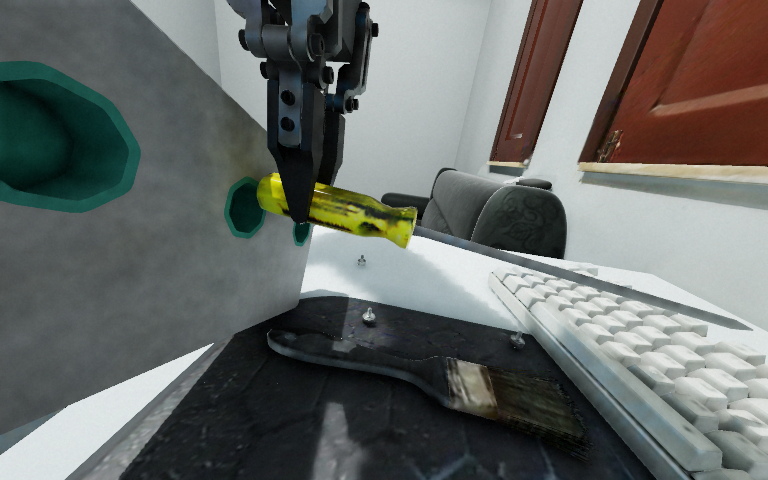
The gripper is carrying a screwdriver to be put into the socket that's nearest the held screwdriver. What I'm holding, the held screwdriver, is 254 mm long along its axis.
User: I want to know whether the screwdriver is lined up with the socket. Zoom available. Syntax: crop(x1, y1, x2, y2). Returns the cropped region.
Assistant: crop(190, 60, 440, 310)
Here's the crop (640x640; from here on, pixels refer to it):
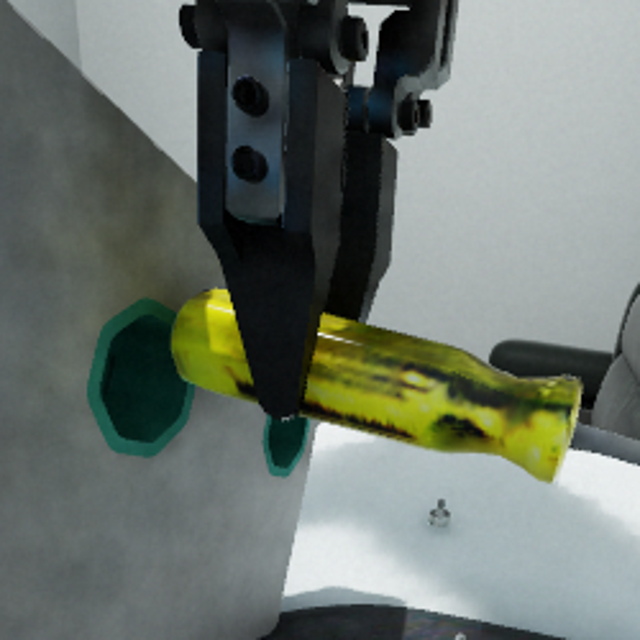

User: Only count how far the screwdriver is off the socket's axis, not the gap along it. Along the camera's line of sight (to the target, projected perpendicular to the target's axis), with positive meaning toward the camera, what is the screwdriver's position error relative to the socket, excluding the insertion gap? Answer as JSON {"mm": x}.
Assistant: {"mm": -8}

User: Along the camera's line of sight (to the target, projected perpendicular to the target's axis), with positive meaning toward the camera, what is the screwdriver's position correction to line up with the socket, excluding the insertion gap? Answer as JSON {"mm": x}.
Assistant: {"mm": 8}

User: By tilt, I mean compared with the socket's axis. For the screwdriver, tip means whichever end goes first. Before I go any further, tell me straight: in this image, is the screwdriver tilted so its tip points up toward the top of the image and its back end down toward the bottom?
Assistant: Yes

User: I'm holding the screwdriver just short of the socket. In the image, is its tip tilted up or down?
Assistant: Up
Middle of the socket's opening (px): (149, 380)
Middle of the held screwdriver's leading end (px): (192, 334)
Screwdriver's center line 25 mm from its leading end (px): (299, 363)
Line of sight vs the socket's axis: 54.2°
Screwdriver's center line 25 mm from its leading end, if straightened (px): (301, 351)
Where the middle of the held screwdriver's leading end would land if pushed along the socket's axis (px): (181, 332)
